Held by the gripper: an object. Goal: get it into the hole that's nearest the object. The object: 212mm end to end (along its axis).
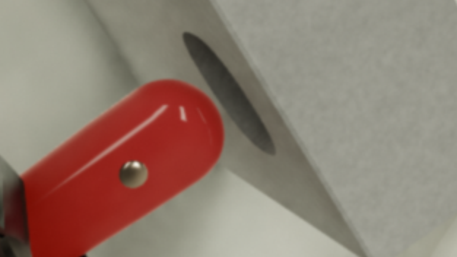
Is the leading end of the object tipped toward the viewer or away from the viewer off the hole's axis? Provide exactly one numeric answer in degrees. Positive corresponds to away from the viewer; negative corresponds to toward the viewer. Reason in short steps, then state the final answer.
If it were straight, the object would be seen about 79° from end-on
It's seen about 89° from end-on
Its tail end leans 89 - 79 = 10° away from the viewer, so its leading end points toward the viewer
=> -10
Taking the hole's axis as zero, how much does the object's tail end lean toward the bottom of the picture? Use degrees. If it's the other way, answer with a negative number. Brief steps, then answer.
Leading end at (214, 103)
30 mm back along its center line: (61, 207)
If it were straight, that would be at (63, 214)
The difference has a component of 6.8 px toward the top of the picture
At about 6.07 px/mm, that's 6.8 / 6.07 = 1.1 mm
Its tail end leans asin(1.1 / 30) = 2° that way, so its leading end points toward the bottom of the picture
=> -2
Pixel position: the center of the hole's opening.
(228, 94)
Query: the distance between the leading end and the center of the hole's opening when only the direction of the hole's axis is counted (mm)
2.6 mm
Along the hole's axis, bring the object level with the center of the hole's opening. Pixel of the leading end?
(227, 93)
